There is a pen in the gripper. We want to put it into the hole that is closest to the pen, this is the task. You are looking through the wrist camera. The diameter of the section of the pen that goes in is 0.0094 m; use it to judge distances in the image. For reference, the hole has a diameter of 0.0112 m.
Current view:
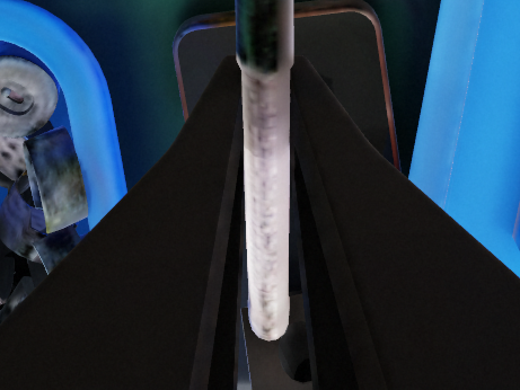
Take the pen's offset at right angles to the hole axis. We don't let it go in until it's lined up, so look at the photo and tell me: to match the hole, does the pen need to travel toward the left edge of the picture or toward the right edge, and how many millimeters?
Toward the right edge, 6.3 mm

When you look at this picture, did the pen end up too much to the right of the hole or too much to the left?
left

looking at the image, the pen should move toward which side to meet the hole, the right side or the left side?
the right side

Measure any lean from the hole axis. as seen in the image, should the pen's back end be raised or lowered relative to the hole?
it should be lowered.

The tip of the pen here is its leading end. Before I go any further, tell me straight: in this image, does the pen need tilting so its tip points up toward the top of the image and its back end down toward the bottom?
Yes

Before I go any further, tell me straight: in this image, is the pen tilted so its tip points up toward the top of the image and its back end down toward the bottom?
No

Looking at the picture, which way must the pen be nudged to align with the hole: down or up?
Down

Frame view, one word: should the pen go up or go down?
down

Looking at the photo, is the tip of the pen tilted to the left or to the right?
To the left.

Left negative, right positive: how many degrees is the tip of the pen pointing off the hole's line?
-8°

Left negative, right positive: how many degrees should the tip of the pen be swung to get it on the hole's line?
8°
